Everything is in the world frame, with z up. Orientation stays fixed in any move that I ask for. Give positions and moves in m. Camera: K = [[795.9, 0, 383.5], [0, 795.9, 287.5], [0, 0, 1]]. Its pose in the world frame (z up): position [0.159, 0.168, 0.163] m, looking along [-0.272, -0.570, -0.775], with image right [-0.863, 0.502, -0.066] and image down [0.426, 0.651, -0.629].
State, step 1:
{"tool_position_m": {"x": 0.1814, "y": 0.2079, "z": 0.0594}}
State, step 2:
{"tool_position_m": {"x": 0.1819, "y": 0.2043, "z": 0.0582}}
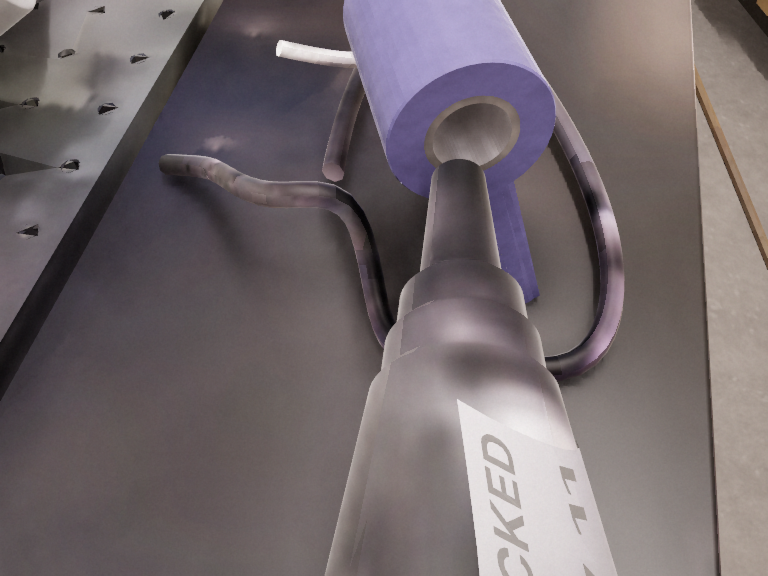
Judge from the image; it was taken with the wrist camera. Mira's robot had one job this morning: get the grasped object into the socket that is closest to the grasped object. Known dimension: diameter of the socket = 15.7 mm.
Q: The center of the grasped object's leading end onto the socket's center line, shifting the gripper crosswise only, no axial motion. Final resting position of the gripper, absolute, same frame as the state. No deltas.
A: {"x": 0.1770, "y": 0.2059, "z": 0.0599}

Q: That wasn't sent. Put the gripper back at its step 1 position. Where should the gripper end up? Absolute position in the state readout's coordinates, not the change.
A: {"x": 0.1814, "y": 0.2079, "z": 0.0594}
